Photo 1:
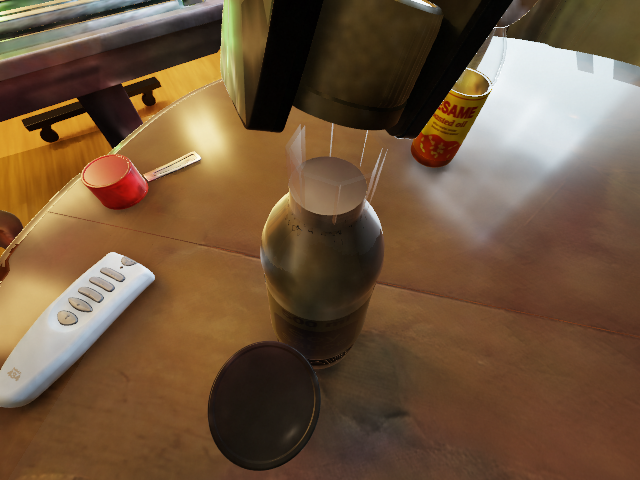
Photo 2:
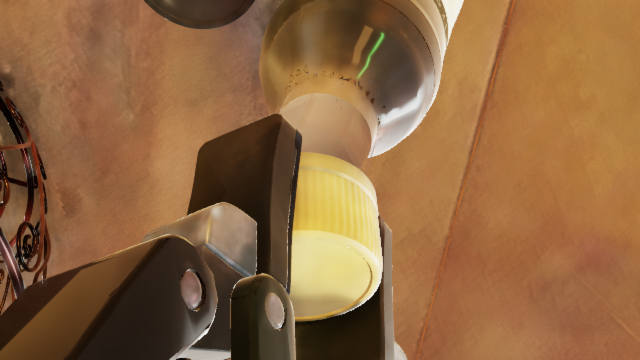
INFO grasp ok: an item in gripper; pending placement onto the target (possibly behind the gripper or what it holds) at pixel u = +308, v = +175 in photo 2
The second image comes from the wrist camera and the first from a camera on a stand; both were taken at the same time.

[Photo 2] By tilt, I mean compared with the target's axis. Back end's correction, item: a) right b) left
b

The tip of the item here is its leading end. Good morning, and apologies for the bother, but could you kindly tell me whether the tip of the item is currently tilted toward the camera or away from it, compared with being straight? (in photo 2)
Toward

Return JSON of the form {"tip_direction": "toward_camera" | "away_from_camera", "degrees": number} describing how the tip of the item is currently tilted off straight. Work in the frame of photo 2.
{"tip_direction": "toward_camera", "degrees": 9}

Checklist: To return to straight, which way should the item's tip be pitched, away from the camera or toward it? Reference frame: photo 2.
The tip should be pitched 9° away from the camera.

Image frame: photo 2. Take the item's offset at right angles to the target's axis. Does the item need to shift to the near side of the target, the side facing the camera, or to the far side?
far

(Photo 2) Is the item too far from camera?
No
